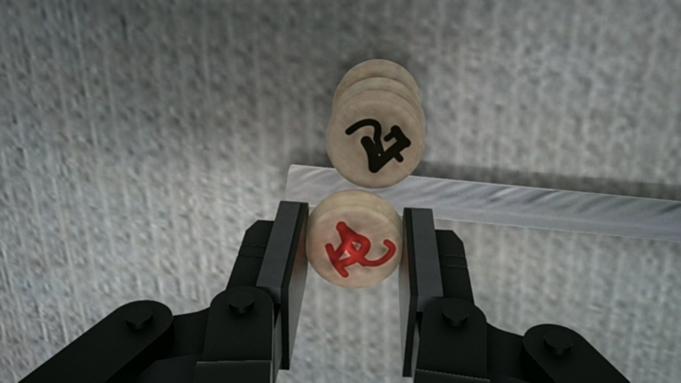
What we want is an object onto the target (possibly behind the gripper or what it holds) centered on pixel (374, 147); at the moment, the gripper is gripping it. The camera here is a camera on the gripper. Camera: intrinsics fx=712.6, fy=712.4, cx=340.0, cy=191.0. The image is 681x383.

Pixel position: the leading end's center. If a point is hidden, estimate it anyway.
[355, 227]
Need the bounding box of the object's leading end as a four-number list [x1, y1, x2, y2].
[309, 186, 401, 266]
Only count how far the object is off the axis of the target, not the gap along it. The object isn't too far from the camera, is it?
Yes, it is.
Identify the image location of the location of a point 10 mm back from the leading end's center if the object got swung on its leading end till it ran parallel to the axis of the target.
[353, 246]
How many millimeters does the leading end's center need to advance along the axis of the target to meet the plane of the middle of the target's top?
4 mm
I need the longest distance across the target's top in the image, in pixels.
94 px
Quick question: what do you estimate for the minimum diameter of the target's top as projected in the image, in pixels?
87 px
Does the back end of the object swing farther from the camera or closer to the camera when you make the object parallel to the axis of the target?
closer
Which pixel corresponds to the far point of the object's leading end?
[352, 266]
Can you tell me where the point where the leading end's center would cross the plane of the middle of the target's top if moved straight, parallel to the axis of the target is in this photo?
[355, 221]
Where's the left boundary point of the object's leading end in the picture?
[309, 224]
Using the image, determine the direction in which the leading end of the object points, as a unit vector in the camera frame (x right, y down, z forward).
[0.06, -0.47, 0.88]
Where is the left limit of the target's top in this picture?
[327, 144]
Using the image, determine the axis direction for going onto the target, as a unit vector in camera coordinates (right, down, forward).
[0.06, -0.41, 0.91]
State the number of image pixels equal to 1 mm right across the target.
4.0
